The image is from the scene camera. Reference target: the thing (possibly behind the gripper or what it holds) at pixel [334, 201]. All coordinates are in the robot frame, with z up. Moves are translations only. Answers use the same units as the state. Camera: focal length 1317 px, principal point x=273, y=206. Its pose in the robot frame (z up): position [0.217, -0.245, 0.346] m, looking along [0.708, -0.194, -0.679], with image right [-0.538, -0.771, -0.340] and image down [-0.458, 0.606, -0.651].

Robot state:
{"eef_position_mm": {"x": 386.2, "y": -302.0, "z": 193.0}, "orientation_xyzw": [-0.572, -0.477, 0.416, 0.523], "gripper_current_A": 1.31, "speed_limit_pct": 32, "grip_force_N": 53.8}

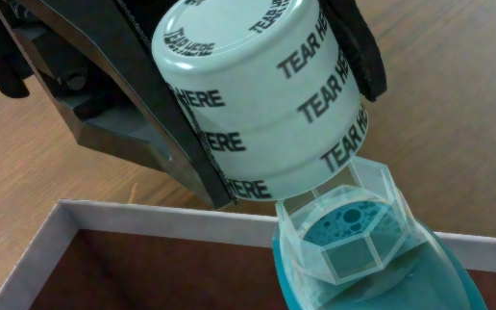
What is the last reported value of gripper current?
1.31 A

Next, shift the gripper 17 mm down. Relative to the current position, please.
{"x": 0.0, "y": 0.0, "z": -17.0}
